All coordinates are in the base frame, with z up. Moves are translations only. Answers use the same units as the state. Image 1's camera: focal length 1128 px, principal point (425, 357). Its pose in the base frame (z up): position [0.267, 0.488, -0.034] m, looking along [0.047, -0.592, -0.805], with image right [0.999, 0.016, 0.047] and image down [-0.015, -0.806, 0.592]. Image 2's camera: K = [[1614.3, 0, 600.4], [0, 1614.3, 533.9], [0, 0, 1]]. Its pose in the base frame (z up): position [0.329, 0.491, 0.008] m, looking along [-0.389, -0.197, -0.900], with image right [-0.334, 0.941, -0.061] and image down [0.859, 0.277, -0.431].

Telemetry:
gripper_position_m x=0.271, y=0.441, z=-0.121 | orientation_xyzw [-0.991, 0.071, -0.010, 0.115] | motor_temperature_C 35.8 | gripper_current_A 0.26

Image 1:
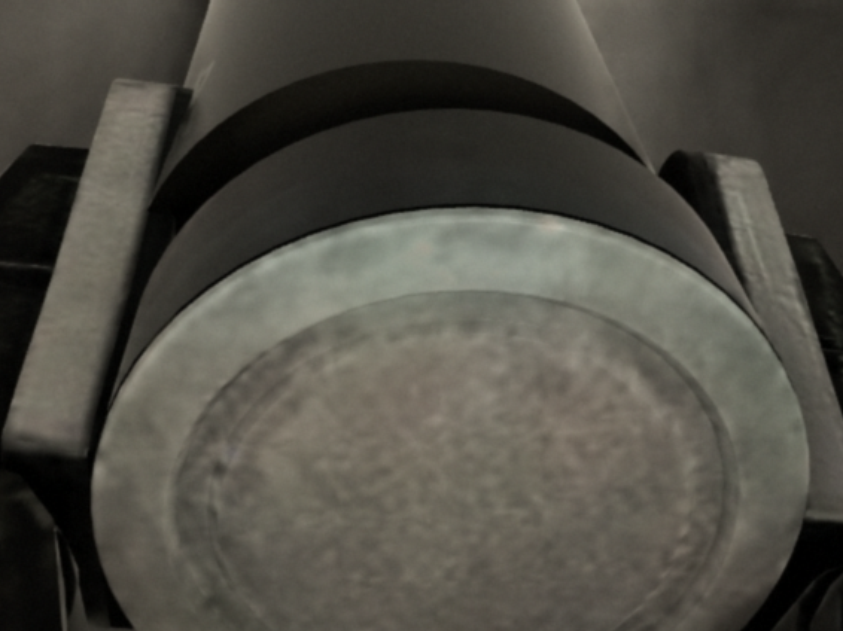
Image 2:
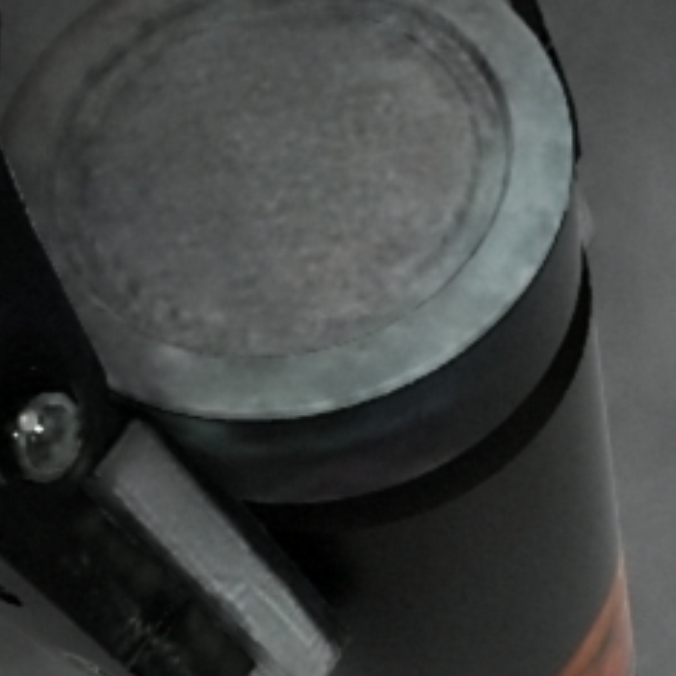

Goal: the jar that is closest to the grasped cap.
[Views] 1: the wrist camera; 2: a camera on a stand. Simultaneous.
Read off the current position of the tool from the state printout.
x=0.271, y=0.441, z=-0.121
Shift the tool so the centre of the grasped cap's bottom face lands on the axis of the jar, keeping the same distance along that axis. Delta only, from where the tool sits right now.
x=-0.002, y=0.000, z=0.000
